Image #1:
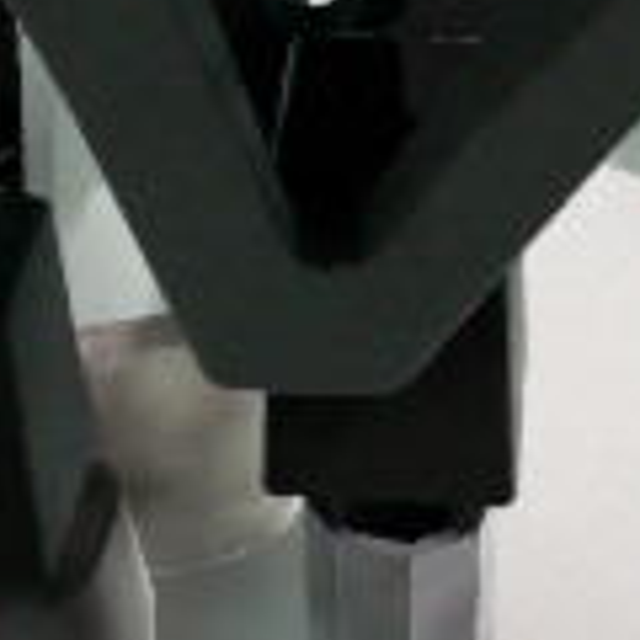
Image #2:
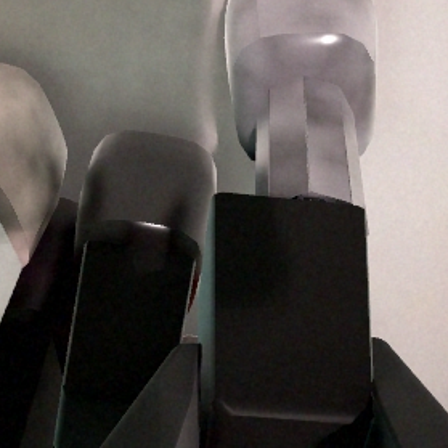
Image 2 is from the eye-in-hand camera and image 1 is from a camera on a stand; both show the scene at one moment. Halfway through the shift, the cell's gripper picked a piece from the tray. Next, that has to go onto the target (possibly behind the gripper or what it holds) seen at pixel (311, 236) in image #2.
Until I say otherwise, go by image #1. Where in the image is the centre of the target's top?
(401, 487)
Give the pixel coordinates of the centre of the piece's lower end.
(397, 412)
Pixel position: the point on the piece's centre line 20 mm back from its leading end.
(396, 215)
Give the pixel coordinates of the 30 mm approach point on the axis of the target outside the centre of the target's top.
(401, 186)
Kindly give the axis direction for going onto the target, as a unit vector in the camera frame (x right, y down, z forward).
[-0.01, 0.77, 0.64]
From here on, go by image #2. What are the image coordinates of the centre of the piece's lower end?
(279, 257)
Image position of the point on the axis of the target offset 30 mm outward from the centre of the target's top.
(321, 422)
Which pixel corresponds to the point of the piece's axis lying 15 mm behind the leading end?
(281, 345)
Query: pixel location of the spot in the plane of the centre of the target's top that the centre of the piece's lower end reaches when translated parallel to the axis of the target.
(279, 236)
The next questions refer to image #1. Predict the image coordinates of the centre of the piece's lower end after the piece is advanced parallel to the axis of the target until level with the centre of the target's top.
(397, 449)
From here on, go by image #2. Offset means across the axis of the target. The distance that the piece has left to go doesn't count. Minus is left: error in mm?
-4 mm
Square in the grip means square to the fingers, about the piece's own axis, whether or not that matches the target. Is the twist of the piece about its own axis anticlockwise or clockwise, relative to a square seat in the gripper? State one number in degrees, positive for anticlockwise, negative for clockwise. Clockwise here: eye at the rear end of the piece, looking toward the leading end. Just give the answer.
-9
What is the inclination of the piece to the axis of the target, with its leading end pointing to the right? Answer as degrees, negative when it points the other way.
0
